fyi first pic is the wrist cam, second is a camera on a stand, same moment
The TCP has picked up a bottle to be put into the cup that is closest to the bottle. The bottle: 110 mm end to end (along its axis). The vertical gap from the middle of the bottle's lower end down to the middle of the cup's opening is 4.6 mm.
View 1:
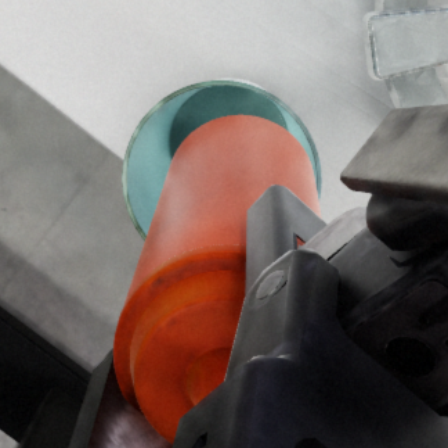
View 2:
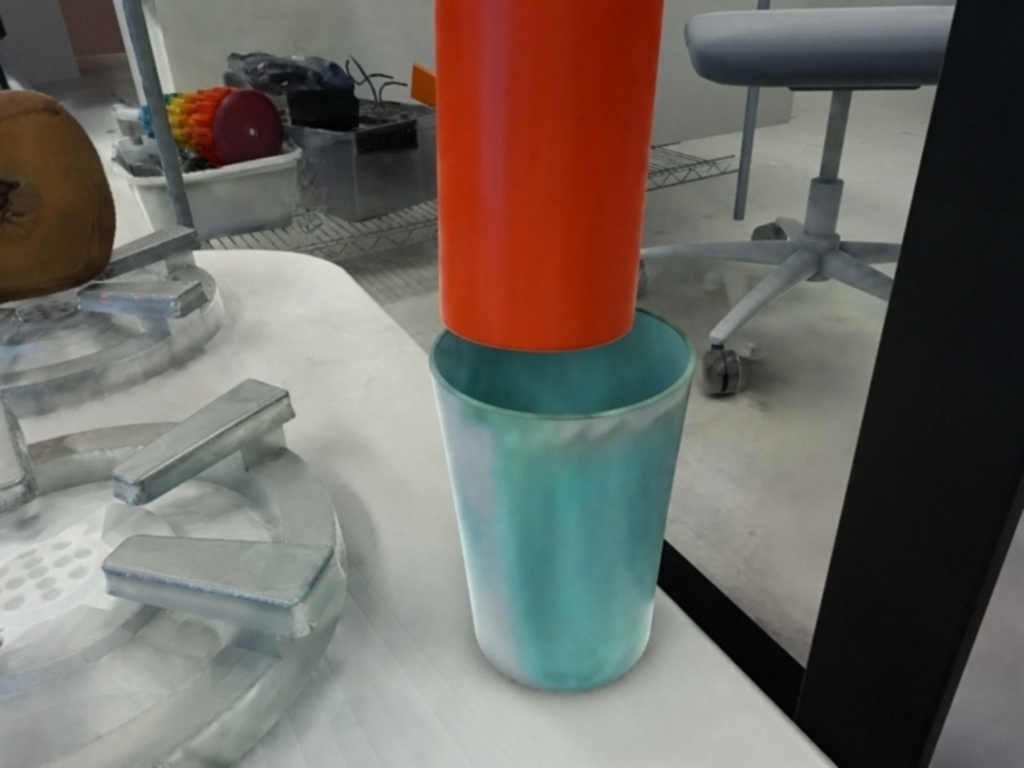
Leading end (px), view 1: (241, 185)
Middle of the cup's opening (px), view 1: (221, 181)
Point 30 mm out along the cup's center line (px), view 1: (217, 207)
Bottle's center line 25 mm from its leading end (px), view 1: (238, 223)
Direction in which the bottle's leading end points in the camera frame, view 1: [0.02, -0.34, 0.94]
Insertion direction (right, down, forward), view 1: [0.01, -0.22, 0.98]
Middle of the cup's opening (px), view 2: (560, 347)
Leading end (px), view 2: (536, 320)
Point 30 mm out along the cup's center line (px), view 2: (559, 178)
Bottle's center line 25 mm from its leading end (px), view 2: (541, 175)
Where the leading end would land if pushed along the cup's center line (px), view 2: (536, 343)
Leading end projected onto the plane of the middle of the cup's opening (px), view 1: (241, 182)
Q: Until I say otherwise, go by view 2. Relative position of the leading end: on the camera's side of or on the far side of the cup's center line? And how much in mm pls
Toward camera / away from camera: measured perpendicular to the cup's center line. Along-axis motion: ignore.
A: 1.8 mm to the far side
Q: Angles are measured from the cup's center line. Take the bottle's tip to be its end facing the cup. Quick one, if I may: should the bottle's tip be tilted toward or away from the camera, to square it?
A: Away
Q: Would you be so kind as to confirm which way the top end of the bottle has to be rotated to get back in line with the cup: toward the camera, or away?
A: Toward
